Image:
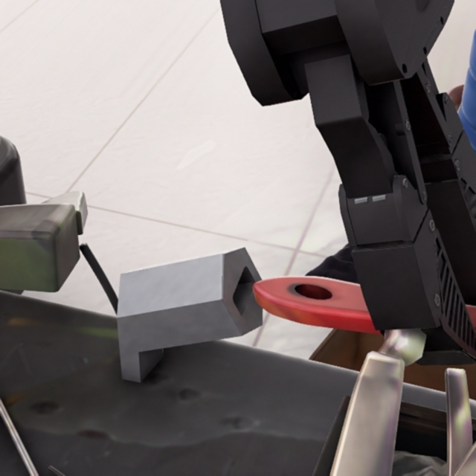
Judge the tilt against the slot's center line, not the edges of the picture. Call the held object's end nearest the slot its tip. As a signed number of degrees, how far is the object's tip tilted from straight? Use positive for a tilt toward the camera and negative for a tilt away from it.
+3°

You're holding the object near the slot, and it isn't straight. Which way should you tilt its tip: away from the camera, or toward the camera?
away

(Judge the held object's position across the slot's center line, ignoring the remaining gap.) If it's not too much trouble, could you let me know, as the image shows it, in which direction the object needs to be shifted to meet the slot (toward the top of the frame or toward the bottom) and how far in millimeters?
Toward the top of the frame, 1 mm

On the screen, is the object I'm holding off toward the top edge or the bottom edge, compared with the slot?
bottom

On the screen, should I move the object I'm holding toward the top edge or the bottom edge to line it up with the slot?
top

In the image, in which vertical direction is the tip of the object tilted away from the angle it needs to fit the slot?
Up

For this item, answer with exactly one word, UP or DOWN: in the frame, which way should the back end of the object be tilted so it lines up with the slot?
UP

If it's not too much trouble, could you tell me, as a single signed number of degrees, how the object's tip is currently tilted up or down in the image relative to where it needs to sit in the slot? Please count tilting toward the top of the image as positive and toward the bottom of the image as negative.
+17°
